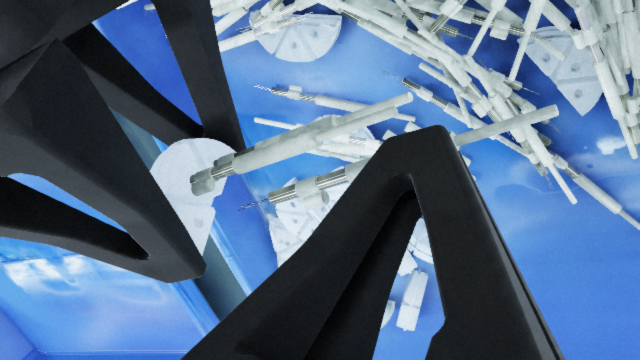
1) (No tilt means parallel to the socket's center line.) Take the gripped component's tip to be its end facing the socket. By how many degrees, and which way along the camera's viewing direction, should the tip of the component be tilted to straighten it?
3.8° away from the camera
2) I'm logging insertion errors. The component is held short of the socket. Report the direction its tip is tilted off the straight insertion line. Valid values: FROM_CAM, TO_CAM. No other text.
TO_CAM
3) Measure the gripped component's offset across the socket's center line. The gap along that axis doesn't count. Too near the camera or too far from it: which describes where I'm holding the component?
Too near the camera.
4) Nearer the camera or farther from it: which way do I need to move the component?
Farther from it.
